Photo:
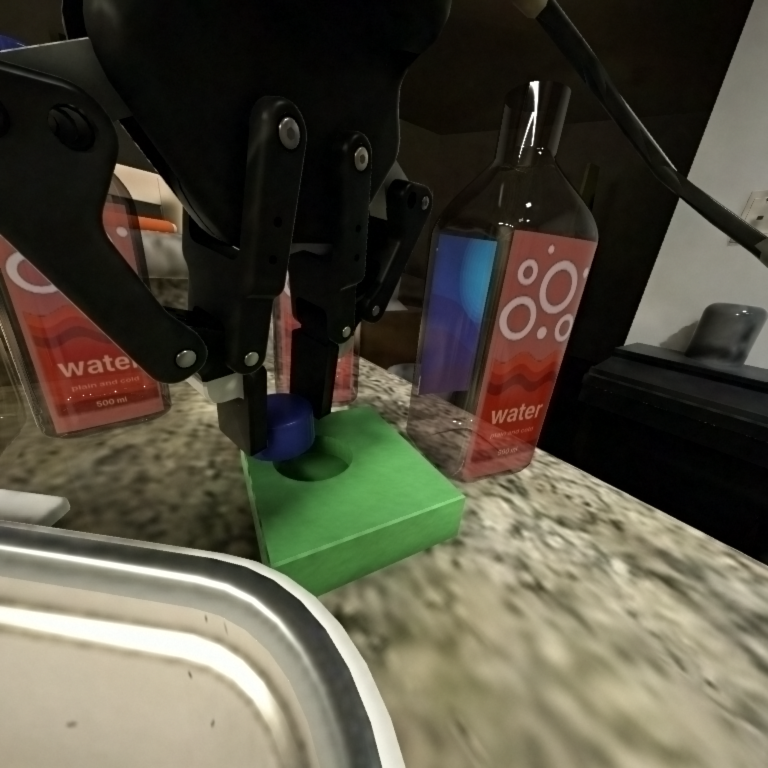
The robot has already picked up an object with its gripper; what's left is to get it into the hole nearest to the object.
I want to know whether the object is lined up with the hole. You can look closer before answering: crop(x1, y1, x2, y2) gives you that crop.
crop(110, 310, 390, 590)
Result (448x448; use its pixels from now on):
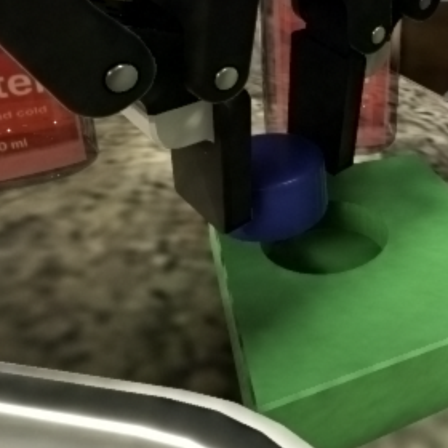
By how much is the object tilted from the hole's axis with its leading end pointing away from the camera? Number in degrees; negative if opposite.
+3.9
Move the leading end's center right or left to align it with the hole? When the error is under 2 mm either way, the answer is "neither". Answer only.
right
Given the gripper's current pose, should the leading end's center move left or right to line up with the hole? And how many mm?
right, 14.5 mm
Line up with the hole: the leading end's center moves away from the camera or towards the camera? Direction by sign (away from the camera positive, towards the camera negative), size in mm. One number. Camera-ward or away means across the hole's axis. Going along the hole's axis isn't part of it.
-10.3
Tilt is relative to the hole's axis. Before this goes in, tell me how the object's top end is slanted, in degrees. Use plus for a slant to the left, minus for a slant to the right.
+2.2°
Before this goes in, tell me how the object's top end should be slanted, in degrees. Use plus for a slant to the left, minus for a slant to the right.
-2.2°
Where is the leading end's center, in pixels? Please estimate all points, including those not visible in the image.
[272, 206]
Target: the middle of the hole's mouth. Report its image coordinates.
[326, 233]
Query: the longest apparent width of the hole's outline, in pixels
129 px
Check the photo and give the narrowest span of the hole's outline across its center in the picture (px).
73 px
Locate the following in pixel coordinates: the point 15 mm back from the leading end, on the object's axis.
[267, 161]
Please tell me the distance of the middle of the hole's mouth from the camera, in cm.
14.7 cm
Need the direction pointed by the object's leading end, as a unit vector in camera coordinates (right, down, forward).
[-0.06, 0.90, 0.43]
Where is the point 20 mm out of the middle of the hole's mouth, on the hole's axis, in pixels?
[326, 169]
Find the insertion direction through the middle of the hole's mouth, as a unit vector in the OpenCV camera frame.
[-0.08, 0.93, 0.36]
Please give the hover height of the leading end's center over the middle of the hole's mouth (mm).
3.4 mm
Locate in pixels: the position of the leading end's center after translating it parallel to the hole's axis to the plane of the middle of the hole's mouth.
[272, 216]
